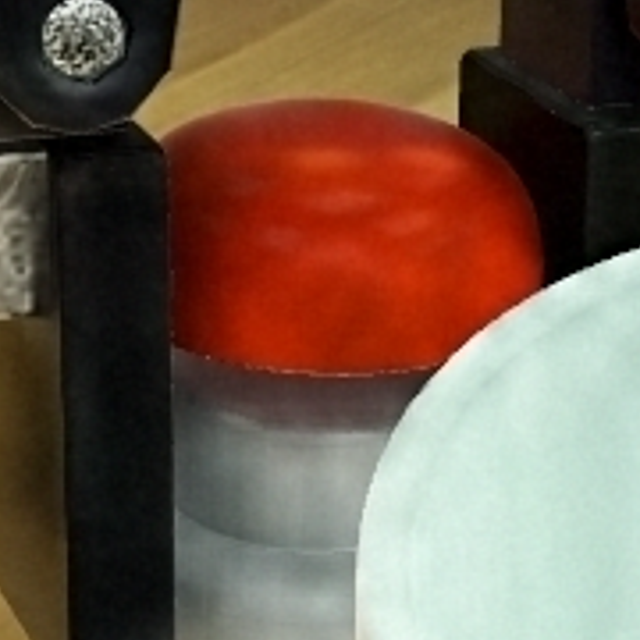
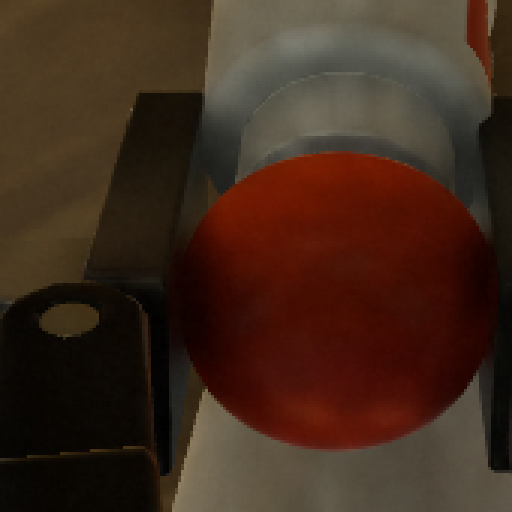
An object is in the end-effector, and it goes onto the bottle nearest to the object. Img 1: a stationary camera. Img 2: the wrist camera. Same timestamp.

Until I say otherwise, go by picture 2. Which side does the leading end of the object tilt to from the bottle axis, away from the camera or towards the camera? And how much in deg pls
8° away

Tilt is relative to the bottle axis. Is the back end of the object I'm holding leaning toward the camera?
Yes.

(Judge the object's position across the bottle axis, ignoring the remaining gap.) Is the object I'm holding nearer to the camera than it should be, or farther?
It's farther than it should be.

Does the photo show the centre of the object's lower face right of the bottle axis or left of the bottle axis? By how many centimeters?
0.02 cm left
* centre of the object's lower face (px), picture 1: (325, 292)
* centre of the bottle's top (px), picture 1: (312, 349)
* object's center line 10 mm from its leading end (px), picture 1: (329, 155)
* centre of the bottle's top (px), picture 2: (343, 222)
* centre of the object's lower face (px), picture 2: (338, 283)
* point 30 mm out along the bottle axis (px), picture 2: (330, 463)
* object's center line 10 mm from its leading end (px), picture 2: (337, 348)
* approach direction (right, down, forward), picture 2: [-0.01, -0.54, 0.84]
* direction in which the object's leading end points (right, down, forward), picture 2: [-0.04, -0.42, 0.91]
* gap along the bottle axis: 0.60 cm
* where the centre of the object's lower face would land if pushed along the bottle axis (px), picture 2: (340, 241)
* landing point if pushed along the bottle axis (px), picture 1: (321, 367)
